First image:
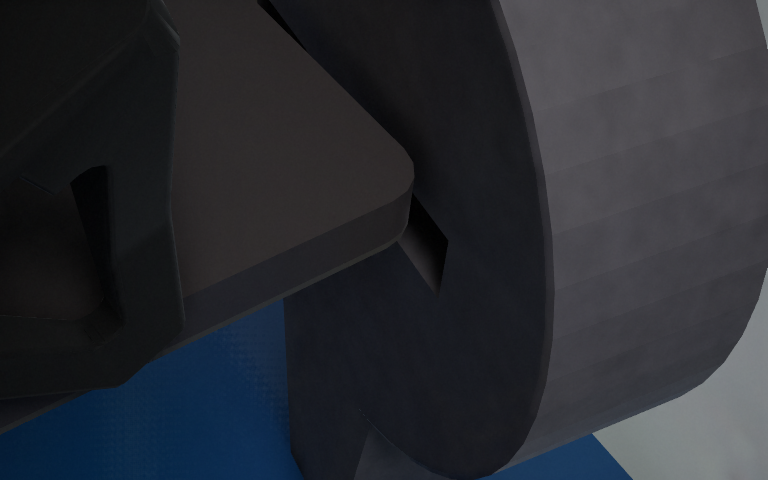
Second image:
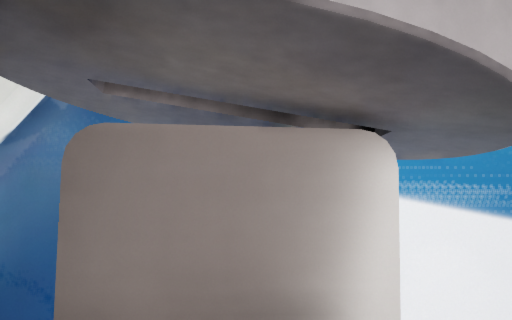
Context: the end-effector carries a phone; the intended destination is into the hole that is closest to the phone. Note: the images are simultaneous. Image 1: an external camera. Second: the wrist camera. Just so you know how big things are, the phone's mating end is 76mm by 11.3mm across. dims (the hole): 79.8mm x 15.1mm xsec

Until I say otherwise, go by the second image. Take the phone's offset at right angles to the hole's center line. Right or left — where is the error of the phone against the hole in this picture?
Left

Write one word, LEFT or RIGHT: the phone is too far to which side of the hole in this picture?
LEFT

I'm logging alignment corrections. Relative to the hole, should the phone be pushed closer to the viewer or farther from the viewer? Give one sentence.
It should be pushed farther from the viewer.

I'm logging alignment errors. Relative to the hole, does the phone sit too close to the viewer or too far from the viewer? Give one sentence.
It sits too close to the viewer.

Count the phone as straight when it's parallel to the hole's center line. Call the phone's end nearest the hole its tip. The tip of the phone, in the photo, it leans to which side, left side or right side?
left

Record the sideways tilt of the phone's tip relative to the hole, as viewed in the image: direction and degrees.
Left, 8°

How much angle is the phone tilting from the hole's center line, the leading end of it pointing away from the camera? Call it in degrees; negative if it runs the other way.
-1

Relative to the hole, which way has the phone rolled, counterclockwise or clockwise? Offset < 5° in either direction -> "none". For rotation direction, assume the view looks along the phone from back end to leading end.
none
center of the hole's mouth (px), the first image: (341, 130)
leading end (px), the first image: (306, 77)
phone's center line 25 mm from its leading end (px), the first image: (187, 124)
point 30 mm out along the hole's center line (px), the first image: (196, 171)
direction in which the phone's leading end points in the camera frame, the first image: [0.80, -0.38, 0.45]
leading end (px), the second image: (234, 129)
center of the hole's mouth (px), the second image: (241, 111)
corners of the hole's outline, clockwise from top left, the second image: (86, 78), (392, 131), (373, 139), (102, 93)
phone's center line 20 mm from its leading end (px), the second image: (233, 213)
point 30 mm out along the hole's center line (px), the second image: (222, 220)
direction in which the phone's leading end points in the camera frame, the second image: [0.01, -1.00, 0.09]
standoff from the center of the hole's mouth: 7.8 mm
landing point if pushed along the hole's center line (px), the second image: (240, 98)
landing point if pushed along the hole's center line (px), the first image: (344, 67)

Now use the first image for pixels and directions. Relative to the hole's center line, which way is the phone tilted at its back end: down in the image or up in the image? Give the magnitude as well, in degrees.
6° down

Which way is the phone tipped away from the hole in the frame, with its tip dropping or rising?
rising
